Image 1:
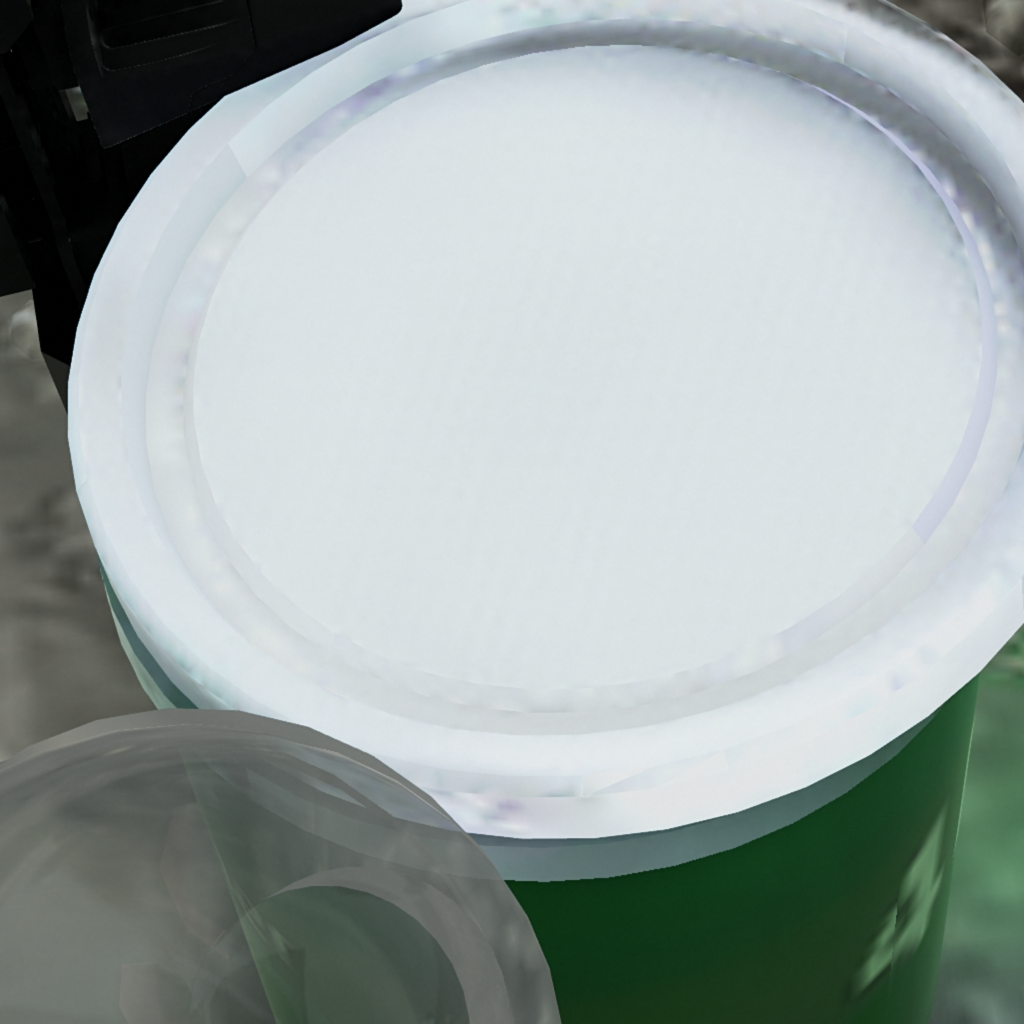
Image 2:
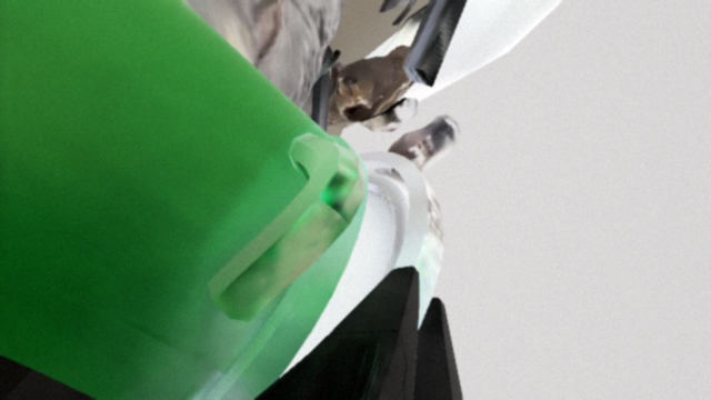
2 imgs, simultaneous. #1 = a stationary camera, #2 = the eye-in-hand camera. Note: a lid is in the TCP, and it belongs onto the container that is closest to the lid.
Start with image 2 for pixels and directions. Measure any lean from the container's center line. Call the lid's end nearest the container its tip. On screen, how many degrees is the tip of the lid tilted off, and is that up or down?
6°, up
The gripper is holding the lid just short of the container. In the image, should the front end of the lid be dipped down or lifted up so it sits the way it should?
down
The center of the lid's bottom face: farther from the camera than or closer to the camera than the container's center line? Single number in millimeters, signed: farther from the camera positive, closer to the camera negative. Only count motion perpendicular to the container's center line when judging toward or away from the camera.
-1
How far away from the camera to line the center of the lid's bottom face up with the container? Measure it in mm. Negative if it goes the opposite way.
1
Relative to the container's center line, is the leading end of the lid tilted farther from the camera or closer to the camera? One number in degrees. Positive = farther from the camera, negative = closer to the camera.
-2
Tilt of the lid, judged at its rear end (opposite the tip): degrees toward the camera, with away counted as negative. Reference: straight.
-2°
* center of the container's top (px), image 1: (553, 459)
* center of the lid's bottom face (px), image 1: (590, 385)
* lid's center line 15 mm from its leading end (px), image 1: (581, 343)
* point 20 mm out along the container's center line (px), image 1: (547, 398)
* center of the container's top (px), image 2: (238, 270)
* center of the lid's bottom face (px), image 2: (269, 266)
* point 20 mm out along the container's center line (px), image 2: (264, 287)
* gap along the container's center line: 14 mm
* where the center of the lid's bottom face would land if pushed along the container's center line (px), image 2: (251, 254)
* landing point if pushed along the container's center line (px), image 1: (594, 429)
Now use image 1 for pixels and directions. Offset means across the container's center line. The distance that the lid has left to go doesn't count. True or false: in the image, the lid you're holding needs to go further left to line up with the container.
True
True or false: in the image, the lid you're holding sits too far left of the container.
False
